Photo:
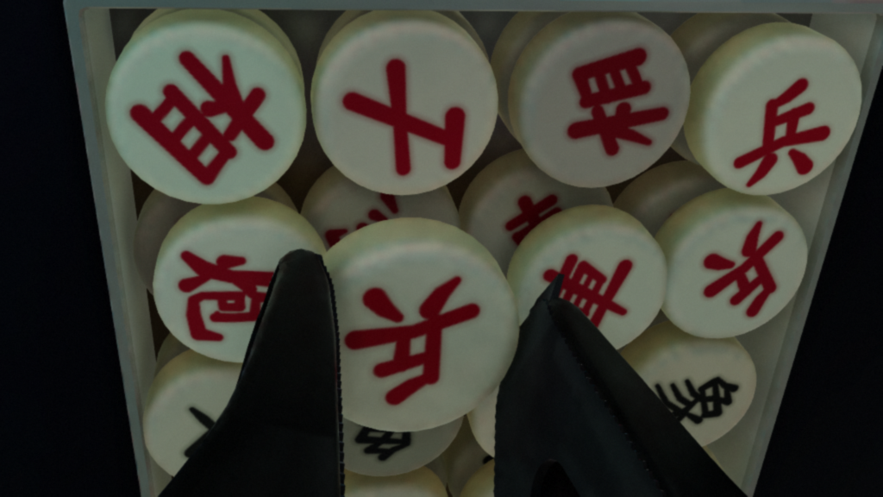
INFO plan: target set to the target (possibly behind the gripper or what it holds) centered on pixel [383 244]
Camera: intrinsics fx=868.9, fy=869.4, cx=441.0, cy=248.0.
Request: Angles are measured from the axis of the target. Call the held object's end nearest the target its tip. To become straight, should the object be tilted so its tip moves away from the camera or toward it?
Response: It should be tilted so its tip moves toward the camera.
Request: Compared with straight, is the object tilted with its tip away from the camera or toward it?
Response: It's tilted with its tip away from the camera.
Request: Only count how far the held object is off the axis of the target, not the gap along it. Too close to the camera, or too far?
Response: Too close.
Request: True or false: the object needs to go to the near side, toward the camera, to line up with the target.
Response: False
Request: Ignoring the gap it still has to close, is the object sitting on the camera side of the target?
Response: Yes
